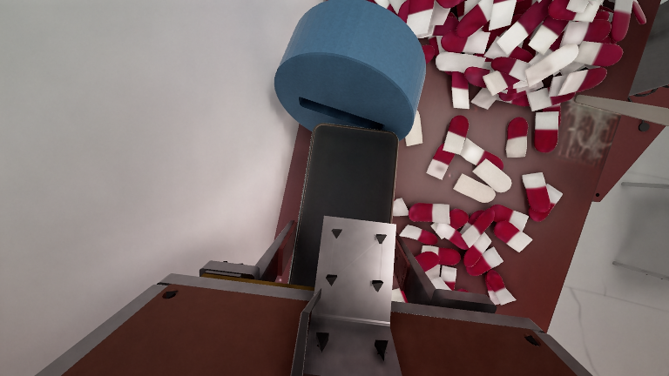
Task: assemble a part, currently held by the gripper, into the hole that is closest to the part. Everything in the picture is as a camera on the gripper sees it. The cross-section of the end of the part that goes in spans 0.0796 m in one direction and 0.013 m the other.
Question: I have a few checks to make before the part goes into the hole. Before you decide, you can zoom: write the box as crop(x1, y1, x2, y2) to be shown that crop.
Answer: crop(260, 40, 480, 260)
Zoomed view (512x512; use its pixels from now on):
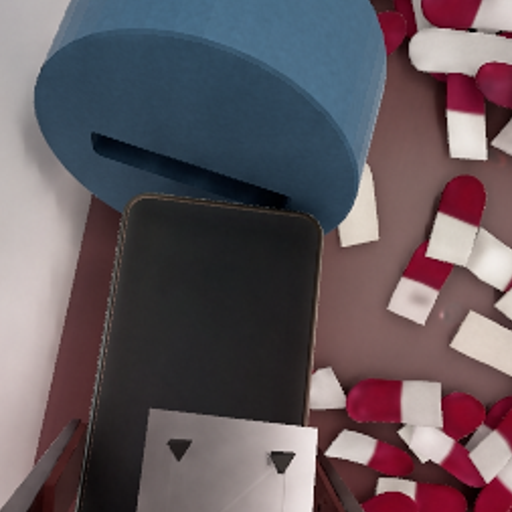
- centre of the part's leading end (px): (224, 207)
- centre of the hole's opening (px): (190, 175)
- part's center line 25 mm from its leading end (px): (216, 265)
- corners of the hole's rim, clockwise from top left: (90, 130), (293, 198), (281, 215), (93, 153)
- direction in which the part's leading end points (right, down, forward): [0.13, -0.98, 0.16]
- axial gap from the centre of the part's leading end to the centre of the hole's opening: 7 mm
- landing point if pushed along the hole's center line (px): (228, 192)
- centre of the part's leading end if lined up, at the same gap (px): (185, 189)

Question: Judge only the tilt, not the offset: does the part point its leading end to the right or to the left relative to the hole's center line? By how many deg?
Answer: 10° left

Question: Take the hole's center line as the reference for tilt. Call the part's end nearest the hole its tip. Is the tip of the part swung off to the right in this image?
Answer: No.

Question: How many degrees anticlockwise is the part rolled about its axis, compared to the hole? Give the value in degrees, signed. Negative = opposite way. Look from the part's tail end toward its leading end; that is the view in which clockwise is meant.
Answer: +4

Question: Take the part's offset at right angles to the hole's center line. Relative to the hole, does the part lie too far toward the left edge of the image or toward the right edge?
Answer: It lies too far toward the right edge.

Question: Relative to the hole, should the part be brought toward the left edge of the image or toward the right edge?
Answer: It should be brought toward the left edge.

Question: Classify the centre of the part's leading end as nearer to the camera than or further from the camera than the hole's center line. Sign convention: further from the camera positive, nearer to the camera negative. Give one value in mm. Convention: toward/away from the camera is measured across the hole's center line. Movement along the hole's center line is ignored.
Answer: +3

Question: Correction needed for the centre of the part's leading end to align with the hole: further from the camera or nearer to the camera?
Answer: nearer
